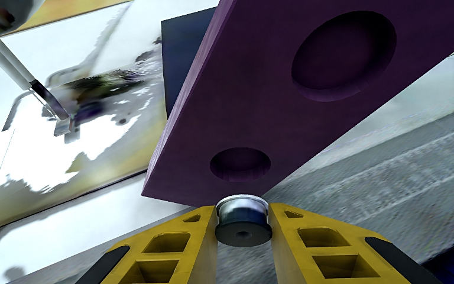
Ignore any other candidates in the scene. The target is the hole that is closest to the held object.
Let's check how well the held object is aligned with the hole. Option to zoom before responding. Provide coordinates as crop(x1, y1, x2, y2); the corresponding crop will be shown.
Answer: crop(140, 110, 300, 270)
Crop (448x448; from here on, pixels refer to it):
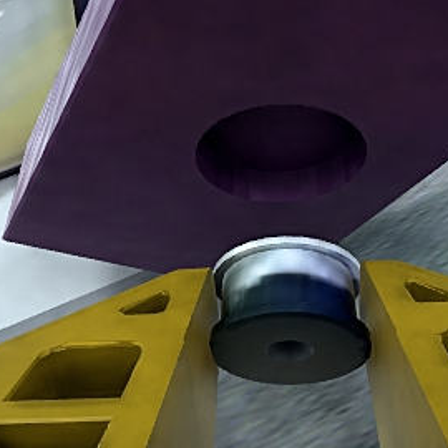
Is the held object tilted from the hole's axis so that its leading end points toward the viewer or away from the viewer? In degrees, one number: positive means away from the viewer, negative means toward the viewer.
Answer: 6.2
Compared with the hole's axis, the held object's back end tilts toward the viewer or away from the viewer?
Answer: Toward
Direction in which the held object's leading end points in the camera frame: [0.02, -0.69, 0.73]
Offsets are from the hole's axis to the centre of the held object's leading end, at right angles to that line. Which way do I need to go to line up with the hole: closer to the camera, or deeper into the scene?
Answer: Closer to the camera.
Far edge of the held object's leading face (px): [288, 315]
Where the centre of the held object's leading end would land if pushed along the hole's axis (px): [281, 169]
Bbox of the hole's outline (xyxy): [195, 104, 366, 202]
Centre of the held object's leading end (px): [287, 278]
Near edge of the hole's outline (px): [278, 104]
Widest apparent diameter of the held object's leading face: 150 px
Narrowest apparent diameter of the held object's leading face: 79 px
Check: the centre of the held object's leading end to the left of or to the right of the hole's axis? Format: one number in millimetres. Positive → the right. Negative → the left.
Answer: 0.1
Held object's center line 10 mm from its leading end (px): [289, 345]
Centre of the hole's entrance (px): [280, 158]
